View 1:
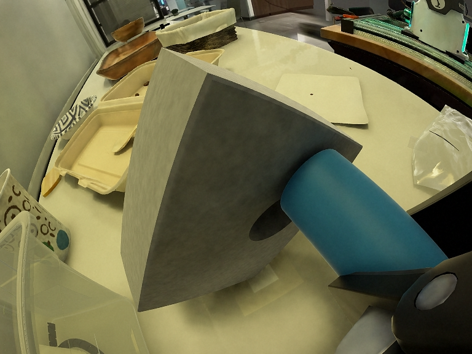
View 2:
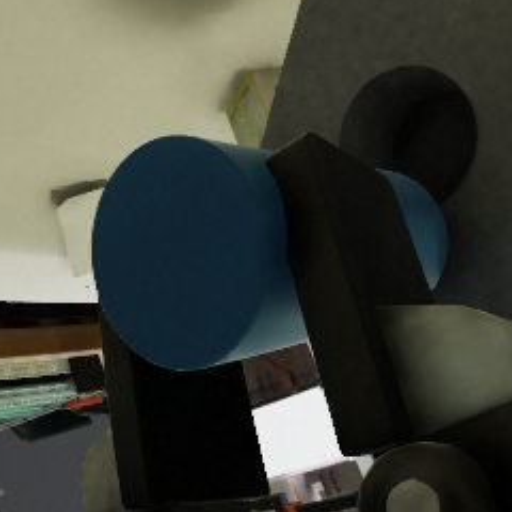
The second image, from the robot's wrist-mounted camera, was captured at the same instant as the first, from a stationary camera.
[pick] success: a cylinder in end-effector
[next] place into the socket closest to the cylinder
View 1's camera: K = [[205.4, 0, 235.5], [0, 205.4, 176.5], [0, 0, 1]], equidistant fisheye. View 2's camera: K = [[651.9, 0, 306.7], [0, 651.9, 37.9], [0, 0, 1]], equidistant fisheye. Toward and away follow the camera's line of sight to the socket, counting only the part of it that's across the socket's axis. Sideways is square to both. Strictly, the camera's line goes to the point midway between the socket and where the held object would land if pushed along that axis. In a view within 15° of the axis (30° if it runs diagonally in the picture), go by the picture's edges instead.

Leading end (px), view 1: [311, 181]
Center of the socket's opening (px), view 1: [279, 217]
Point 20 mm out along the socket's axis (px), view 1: [309, 254]
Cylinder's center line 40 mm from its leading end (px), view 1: [390, 264]
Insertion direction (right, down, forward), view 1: [-0.49, -0.63, 0.60]
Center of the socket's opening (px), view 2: [405, 138]
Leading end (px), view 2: [378, 243]
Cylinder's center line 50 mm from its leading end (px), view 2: [214, 252]
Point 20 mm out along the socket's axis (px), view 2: [358, 122]
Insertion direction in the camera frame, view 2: [0.53, 0.27, 0.80]
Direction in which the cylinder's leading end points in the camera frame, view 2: [0.52, 0.24, 0.82]
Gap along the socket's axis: 2.2 mm
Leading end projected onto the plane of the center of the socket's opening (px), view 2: [383, 243]
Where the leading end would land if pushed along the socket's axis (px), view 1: [307, 178]

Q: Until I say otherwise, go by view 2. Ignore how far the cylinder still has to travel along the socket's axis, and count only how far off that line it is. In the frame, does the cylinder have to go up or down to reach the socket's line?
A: It has to go up in the frame.

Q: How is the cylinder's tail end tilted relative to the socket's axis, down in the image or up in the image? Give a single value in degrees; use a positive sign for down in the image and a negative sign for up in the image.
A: 1

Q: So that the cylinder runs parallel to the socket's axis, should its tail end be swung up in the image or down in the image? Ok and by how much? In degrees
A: Up, 1°

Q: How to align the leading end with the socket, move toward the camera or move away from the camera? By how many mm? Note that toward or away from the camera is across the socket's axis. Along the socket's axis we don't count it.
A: Toward, 1.0 mm

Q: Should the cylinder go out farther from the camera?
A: No

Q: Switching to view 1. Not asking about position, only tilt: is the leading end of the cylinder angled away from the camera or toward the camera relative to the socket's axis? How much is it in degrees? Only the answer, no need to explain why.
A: Away, 2°

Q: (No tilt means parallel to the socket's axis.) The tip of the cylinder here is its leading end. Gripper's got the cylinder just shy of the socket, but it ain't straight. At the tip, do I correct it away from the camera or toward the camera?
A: Toward

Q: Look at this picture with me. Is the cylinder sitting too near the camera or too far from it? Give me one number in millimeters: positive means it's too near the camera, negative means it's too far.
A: +10.9 mm

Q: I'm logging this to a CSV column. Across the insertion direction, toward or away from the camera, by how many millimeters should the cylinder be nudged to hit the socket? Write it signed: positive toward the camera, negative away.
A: -10.9
